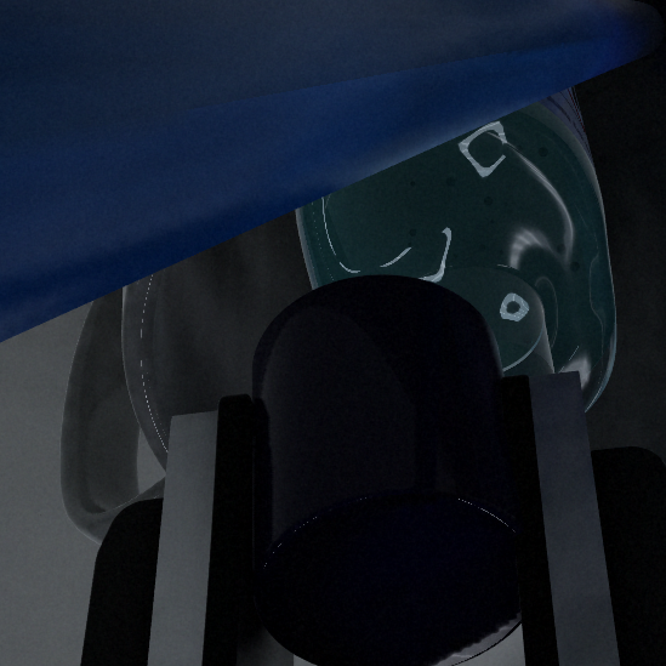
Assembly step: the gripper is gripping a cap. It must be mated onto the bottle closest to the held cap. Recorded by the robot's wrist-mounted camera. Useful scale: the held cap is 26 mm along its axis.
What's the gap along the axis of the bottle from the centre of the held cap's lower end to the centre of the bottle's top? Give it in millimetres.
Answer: 12.4 mm

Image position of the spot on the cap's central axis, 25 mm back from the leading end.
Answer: x=399, y=581

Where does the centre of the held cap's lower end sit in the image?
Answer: x=376, y=369

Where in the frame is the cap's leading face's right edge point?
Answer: x=499, y=353

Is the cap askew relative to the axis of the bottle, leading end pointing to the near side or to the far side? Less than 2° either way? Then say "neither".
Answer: far side

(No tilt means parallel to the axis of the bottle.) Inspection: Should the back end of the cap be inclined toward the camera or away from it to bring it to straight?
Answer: The back end should be inclined 3° away from the camera.

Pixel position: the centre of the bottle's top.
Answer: x=468, y=324

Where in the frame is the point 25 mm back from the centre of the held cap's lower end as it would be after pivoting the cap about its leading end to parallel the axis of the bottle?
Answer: x=398, y=591

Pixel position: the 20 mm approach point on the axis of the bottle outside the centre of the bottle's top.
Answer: x=492, y=474

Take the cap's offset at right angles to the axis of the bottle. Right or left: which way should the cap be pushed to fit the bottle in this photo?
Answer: It should be pushed to the right.

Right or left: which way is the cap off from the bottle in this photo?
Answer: It's off to the left.

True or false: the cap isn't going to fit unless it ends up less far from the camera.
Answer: False

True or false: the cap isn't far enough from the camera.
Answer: True

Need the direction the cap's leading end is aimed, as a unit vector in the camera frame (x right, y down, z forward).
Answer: [-0.13, -0.72, 0.68]

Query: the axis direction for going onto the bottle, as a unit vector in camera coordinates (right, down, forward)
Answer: [-0.12, -0.76, 0.64]

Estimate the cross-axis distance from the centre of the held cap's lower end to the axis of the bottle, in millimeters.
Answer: 12.0 mm
